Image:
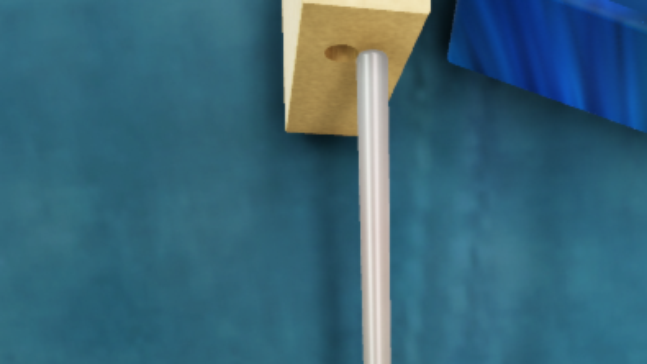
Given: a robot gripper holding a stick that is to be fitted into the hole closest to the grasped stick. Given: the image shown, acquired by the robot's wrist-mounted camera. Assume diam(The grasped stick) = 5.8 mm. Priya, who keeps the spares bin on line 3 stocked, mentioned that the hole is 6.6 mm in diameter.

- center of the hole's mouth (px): [341, 53]
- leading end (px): [372, 53]
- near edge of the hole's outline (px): [341, 44]
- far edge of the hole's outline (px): [342, 62]
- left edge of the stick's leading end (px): [356, 53]
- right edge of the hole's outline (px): [359, 53]
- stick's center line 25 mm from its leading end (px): [374, 197]
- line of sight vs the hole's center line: 65°
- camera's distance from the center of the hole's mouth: 15.1 cm
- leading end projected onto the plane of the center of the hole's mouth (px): [371, 41]
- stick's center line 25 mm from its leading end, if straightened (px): [373, 193]
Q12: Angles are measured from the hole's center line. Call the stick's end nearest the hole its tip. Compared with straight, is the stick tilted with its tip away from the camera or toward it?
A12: It's tilted with its tip toward the camera.
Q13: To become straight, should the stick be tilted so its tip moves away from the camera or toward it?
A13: It should be tilted so its tip moves away from the camera.
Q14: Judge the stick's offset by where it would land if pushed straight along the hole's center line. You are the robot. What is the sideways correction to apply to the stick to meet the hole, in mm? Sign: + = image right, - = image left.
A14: -5.8 mm
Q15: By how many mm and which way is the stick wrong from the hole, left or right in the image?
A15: 5.8 mm right
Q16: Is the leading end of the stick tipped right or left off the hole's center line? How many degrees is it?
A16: 1° left
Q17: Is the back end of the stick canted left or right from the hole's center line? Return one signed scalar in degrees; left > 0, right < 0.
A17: -1
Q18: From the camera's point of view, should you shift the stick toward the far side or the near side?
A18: The far side
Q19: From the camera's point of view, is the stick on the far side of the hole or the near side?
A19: The near side
